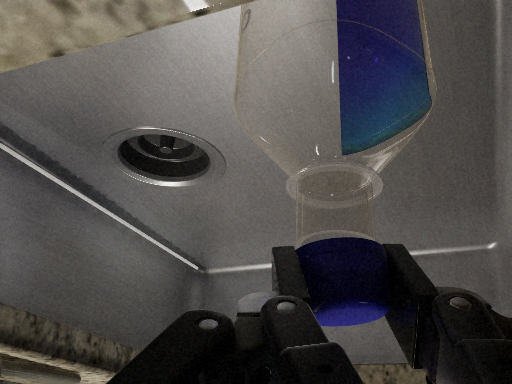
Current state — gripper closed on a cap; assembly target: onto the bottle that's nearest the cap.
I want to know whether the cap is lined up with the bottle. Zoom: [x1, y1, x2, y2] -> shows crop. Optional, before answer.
[260, 200, 400, 340]
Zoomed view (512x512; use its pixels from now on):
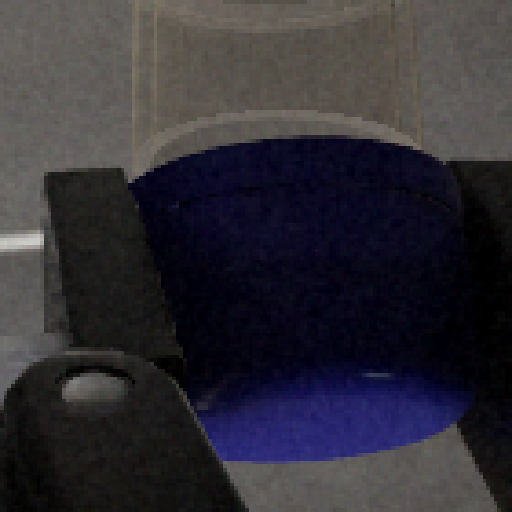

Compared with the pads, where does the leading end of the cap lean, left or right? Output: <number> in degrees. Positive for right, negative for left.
0

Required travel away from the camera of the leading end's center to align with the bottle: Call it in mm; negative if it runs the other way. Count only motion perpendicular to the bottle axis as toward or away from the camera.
-1.8

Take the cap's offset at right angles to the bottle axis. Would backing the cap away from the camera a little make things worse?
Yes

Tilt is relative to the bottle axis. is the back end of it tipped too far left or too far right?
right
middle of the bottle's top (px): (276, 167)
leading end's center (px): (281, 201)
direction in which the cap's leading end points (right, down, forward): [-0.03, -0.89, 0.46]
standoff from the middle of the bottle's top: 2.5 mm
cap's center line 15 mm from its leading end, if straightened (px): (286, 371)
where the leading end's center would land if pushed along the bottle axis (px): (281, 174)
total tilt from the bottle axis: 4 deg
